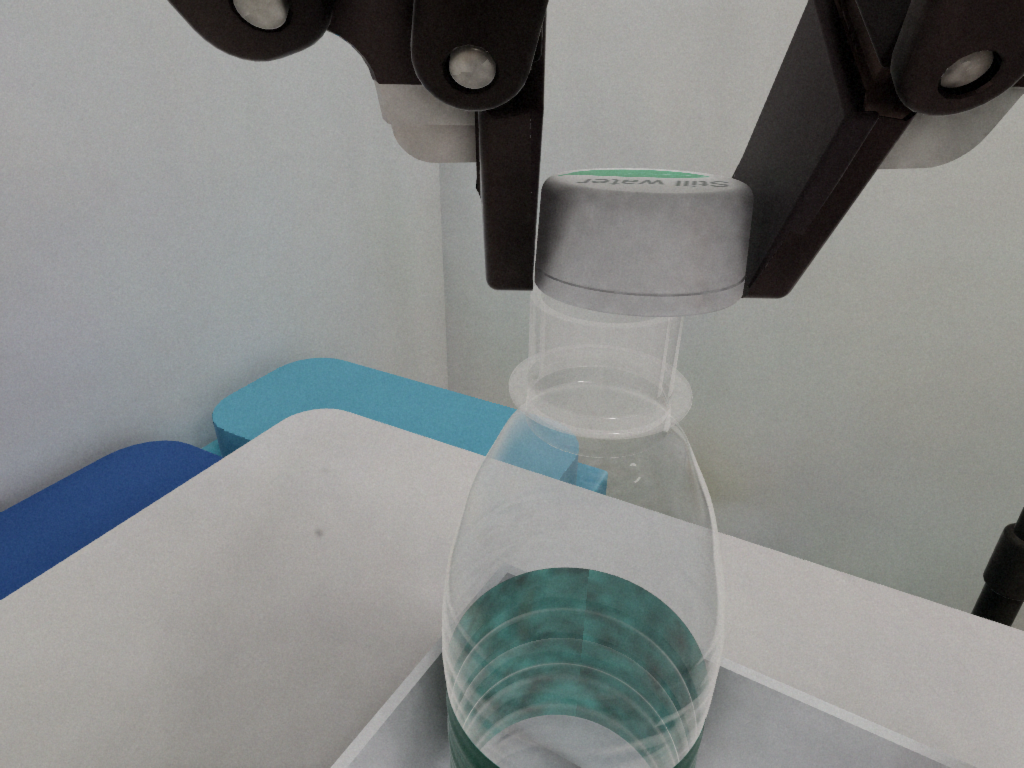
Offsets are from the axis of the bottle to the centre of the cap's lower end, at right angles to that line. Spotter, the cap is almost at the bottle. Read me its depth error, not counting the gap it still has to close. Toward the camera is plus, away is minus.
+1.1 mm

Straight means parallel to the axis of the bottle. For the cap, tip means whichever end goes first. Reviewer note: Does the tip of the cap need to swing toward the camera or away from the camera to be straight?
The tip needs to swing 5° away from the camera.

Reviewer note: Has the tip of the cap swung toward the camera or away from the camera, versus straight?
The tip has swung 5° toward the camera.

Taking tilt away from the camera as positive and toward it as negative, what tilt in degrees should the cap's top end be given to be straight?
-5°

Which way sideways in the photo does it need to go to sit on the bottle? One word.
left

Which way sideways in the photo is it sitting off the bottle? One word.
right

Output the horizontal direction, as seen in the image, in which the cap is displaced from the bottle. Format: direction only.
right
